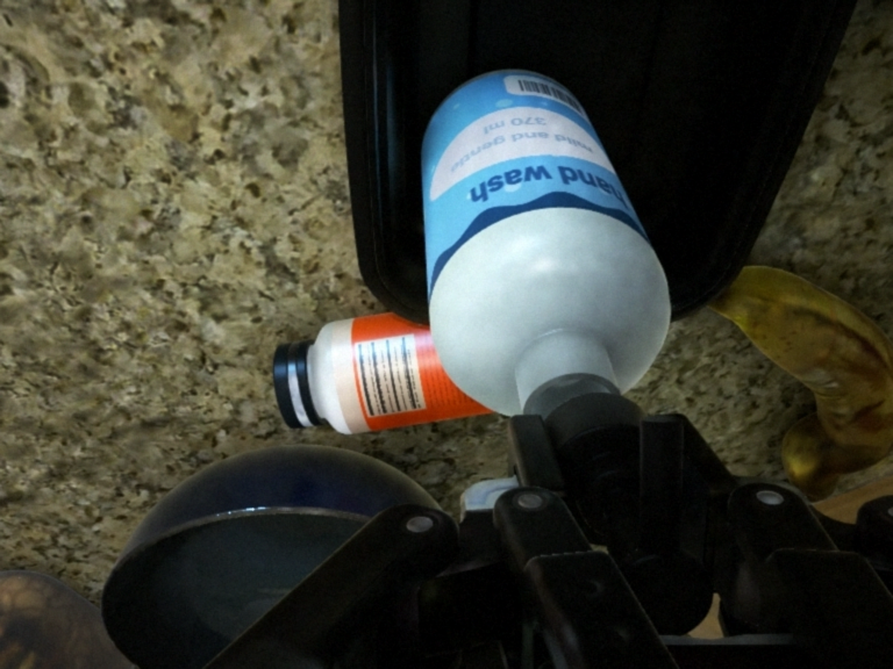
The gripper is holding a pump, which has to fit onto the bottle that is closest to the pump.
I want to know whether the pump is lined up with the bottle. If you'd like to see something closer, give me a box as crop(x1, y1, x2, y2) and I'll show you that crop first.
crop(420, 249, 840, 669)
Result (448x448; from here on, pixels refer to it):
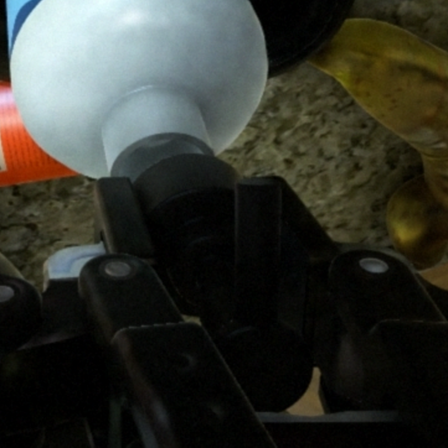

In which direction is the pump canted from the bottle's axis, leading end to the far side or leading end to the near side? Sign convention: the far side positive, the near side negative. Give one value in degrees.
22

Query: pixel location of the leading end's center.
(187, 212)

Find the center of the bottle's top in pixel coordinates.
(163, 172)

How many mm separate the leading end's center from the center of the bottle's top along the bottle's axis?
13 mm

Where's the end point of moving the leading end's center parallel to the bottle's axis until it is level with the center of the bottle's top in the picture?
(175, 170)
